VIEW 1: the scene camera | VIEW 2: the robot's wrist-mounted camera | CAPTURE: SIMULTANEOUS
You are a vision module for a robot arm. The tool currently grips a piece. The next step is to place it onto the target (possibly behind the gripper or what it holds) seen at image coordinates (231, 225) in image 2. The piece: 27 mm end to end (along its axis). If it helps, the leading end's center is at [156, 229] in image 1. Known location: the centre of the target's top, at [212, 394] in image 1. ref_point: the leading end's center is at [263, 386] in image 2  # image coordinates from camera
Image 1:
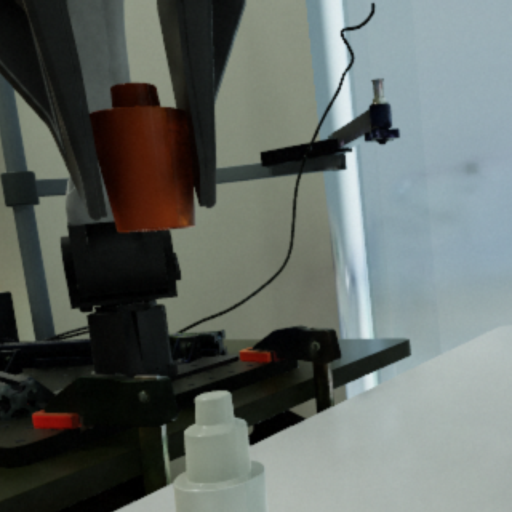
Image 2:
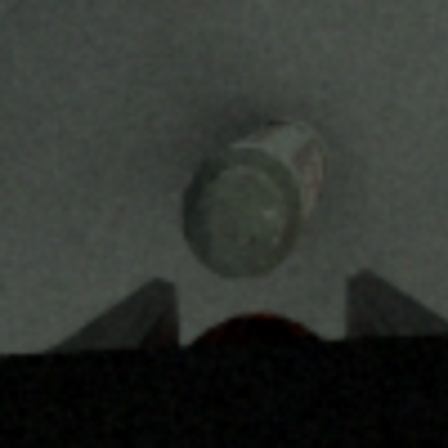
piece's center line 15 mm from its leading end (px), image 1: [148, 151]
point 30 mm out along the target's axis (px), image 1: [193, 233]
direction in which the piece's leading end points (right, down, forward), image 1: [0.08, 0.99, 0.12]
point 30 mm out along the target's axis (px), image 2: [212, 255]
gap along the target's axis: 0.0315 m
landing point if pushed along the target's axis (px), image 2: [274, 332]
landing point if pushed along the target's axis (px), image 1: [177, 387]
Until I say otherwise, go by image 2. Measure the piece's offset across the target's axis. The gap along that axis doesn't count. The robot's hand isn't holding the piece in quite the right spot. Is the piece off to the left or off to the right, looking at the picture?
It's off to the right.
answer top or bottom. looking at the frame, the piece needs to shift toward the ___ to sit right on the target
top
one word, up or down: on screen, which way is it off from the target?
down
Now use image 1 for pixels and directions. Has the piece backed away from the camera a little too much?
Yes
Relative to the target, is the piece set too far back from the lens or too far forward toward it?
Too far back from the lens, 12.1 mm.
